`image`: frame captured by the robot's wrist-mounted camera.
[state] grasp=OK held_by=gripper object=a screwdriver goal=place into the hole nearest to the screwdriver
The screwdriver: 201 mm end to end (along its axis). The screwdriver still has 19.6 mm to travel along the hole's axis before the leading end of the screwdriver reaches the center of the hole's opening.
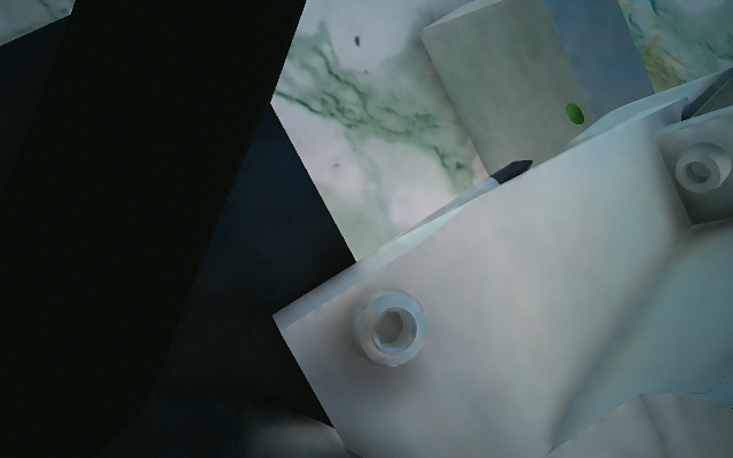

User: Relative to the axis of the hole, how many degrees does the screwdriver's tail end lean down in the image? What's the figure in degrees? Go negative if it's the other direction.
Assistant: -1
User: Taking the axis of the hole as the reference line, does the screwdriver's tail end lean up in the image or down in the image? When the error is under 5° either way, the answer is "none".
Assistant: none
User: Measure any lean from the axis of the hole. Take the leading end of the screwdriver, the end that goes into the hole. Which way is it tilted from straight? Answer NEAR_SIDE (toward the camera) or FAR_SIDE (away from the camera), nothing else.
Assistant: FAR_SIDE
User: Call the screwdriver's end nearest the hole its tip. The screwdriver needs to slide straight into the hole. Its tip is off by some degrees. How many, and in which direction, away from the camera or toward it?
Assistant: 10 degrees, away from the camera.
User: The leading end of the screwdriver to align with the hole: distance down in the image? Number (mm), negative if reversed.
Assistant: -4.0
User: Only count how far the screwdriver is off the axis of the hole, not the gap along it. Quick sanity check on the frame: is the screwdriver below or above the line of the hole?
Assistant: Below
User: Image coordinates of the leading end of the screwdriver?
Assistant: (531, 161)
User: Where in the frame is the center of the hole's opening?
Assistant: (574, 114)
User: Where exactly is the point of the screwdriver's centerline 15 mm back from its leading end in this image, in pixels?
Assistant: (493, 186)
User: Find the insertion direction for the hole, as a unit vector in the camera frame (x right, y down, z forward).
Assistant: [0.81, -0.53, 0.26]
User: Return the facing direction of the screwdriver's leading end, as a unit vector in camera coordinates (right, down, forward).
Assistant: [0.76, -0.48, 0.43]
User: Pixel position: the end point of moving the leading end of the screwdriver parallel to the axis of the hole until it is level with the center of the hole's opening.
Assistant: (584, 125)
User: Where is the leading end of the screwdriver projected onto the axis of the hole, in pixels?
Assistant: (521, 149)
